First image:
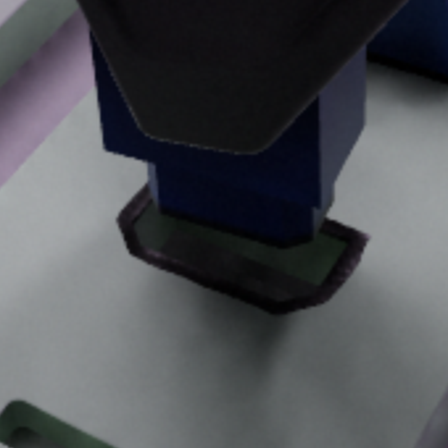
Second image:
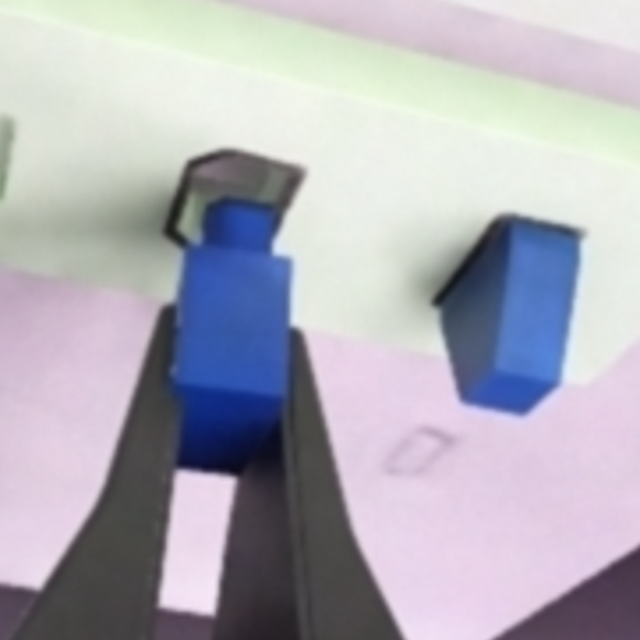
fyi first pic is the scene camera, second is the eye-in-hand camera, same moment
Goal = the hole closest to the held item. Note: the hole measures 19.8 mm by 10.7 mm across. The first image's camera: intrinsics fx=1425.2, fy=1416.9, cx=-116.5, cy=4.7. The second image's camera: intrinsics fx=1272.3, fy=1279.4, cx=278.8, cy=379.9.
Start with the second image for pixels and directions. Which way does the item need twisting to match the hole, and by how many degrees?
Clockwise, 6°

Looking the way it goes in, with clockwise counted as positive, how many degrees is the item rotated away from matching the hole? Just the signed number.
-6

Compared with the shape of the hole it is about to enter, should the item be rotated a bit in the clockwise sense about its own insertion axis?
Yes

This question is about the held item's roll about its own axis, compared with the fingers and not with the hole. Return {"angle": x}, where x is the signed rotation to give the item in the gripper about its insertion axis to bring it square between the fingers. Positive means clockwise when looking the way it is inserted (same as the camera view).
{"angle": 6}

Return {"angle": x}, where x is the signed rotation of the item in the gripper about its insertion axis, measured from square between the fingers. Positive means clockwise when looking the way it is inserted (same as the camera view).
{"angle": -6}
